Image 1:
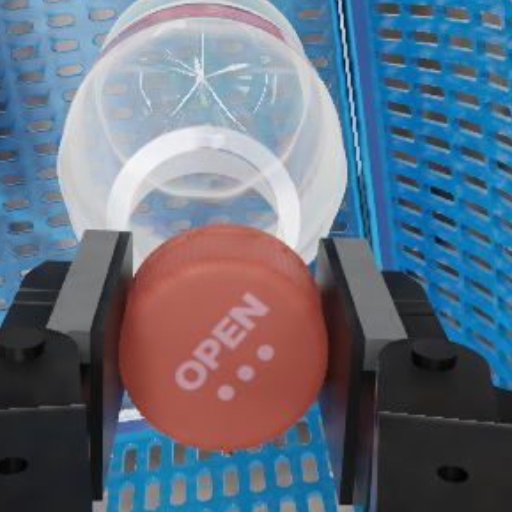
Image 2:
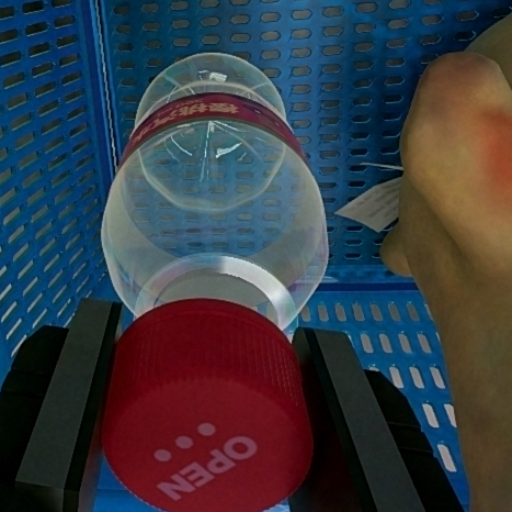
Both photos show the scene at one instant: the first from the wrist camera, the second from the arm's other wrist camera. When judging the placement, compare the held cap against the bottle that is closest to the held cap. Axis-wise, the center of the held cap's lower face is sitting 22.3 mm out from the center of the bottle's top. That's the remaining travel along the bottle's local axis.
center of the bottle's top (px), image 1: (204, 222)
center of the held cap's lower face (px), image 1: (223, 317)
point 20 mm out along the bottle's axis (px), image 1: (204, 263)
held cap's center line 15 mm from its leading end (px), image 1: (223, 359)
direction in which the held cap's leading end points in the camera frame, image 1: [-0.05, -0.21, 0.98]
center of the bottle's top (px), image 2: (214, 326)
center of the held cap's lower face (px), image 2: (203, 374)
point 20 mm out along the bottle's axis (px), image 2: (215, 402)
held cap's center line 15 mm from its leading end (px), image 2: (204, 455)
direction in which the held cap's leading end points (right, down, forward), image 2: [0.12, -0.42, 0.90]
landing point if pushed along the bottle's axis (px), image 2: (203, 293)
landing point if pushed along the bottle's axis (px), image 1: (220, 265)

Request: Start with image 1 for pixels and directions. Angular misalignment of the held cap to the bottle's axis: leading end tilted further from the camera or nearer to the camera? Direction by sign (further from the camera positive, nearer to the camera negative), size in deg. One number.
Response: 1

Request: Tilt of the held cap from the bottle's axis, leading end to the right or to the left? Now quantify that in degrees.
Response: right, 1°

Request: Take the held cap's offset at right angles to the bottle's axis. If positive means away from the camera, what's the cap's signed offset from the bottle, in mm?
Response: +8 mm
